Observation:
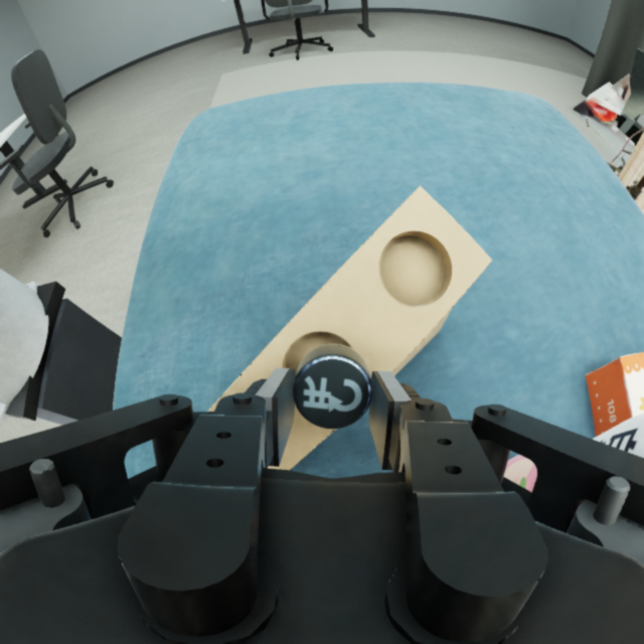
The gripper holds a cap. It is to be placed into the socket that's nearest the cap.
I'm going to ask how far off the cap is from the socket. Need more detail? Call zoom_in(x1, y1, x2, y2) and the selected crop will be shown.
zoom_in(240, 310, 420, 490)
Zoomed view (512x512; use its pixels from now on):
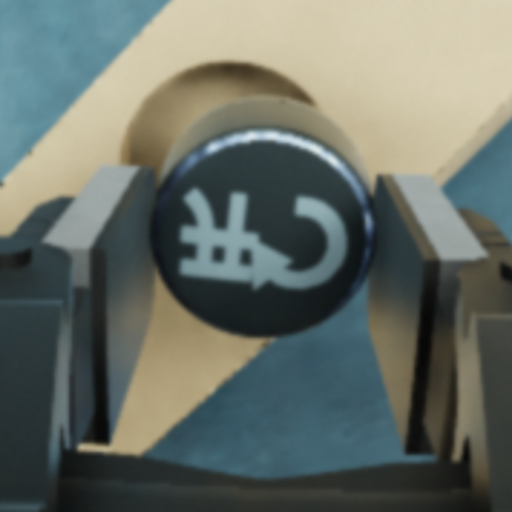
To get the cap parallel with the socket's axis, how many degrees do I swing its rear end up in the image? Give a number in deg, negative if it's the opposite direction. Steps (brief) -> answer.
Leading end at x=264, y=197
10 mm back along its center line: x=263, y=218
If it were straight, that would be at x=264, y=214
The difference has a component of 3.6 px down in the image
At about 7.08 px/mm, that's 3.6 / 7.08 = 0.5 mm
Its rear end leans asin(0.5 / 10) = 3° that way, so its leading end points up in the image
=> 3
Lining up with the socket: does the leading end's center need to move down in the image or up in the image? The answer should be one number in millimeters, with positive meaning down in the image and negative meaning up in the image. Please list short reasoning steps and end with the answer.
Leading end at x=264, y=197, socket at x=228, y=170
Gap along the axis ≈ 18.0 mm
Pushed straight in, it lands at x=263, y=171
Its miss has a component of 1.3 px down in the image
Scale that way ≈ 5.89 px/mm
Offset = 1.3 / 5.89 = 0.2 mm
=> -0.2
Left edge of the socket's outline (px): x=119, y=169
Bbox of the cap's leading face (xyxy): [159, 94, 369, 294]
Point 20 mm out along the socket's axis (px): x=224, y=199
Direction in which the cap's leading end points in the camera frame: [0.04, -0.11, 0.99]
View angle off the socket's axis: 12°
